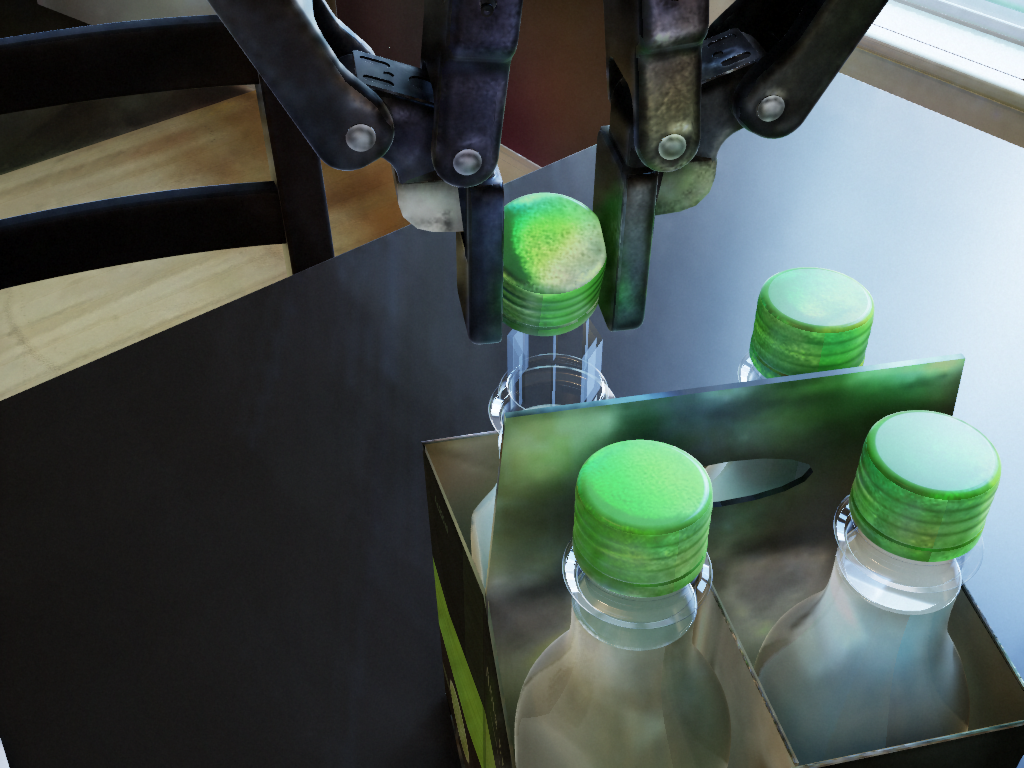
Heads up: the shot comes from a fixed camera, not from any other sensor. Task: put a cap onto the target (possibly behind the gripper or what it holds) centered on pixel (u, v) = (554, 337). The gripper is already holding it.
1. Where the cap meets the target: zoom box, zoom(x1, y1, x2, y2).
zoom(430, 210, 670, 450)
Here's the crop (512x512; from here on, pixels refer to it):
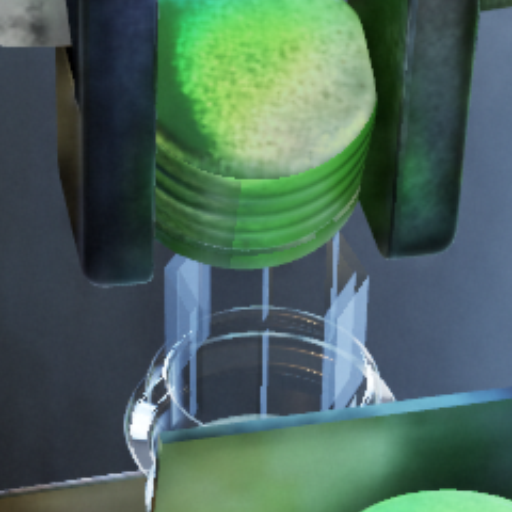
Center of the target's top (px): (265, 271)
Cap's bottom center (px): (238, 161)
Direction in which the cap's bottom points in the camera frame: [-0.05, 0.45, 0.89]
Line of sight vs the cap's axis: 32.0 degrees
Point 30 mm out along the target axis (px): (271, 17)
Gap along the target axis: 8 mm
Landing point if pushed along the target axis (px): (237, 224)
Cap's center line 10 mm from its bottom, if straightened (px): (239, 79)
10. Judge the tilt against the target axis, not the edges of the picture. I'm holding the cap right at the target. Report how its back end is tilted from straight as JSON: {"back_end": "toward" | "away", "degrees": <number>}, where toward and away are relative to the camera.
{"back_end": "toward", "degrees": 23.0}
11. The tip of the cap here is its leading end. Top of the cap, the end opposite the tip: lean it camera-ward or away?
Away
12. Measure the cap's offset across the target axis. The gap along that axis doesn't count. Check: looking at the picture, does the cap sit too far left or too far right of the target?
Too far left
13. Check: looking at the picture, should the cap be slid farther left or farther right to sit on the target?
Farther right
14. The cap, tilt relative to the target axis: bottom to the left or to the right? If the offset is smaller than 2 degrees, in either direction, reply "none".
Left
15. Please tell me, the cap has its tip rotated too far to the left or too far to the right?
Too far to the left.
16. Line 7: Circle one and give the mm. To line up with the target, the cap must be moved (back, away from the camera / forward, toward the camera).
Forward, toward the camera, 8 mm
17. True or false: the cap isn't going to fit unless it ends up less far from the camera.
True
